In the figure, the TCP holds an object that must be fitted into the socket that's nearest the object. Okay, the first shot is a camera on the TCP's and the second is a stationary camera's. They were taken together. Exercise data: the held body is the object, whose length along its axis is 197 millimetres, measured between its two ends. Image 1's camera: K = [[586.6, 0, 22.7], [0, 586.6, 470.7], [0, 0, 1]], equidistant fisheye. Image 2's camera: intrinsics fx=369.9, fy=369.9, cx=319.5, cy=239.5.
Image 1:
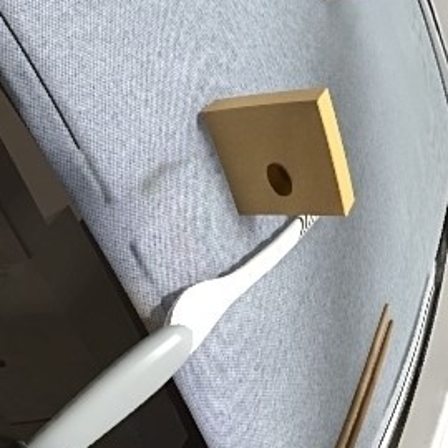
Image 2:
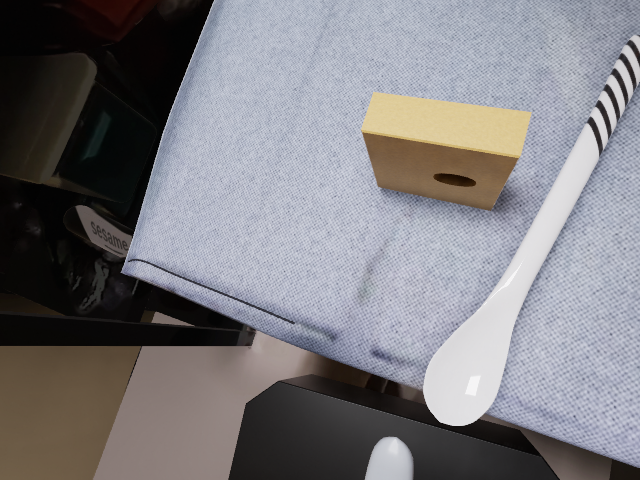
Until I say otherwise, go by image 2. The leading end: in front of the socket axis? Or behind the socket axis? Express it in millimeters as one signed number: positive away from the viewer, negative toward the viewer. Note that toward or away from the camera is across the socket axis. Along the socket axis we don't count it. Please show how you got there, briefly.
Image 2: leading end at (396, 437), socket at (454, 180)
Image 1: leading end at (191, 330), socket at (279, 179)
Let g be the gap along the axis, d the offset away from image 2's camera, and s the offset to the right in image 2
s ≈ 4.7 mm
In image 2 it looks 91.2 mm out along the axis: 0.92 g + 0.4 d - 0.01 s = 91.2
In image 1 it looks 4.4 mm across the axis (right is positive): -0.73 d + 0.68 s = 4.4
Solving: g = 99.9 mm, d = -1.6 mm
Answer: -1.6
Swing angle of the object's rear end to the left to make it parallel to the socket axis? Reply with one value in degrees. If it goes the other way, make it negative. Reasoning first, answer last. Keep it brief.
Leading end at (396, 437)
10 mm back along its center line: (392, 461)
If it were straight, that would be at (388, 467)
The difference has a component of 2.7 px to the right
At about 3.02 px/mm, that's 2.7 / 3.02 = 0.9 mm
Its rear end leans asin(0.9 / 10) = 5° that way, so its leading end points to the left
Answer: 5
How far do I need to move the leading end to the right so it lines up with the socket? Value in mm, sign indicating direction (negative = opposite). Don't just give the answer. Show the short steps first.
Leading end at (396, 437), socket at (454, 180)
Gap along the axis ≈ 100.1 mm
Pushed straight in, it lands at (466, 180)
Its miss has a component of 12.3 px to the right
Scale that way ≈ 2.62 px/mm
Offset = 12.3 / 2.62 = 4.7 mm
Answer: -4.7
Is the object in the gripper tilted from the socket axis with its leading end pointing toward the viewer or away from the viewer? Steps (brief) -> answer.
If it were straight, the object would be seen about 104° from end-on
It's seen about 128° from end-on
Its rear end leans 128 - 104 = 24° away from the viewer, so its leading end points toward the viewer
Answer: Toward
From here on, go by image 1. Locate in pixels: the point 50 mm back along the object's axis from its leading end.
(77, 426)
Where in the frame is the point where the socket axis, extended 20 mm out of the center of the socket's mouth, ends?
(264, 201)
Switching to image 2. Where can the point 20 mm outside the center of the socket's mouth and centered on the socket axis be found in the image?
(441, 225)
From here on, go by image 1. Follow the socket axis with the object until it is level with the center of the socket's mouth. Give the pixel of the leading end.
(285, 189)
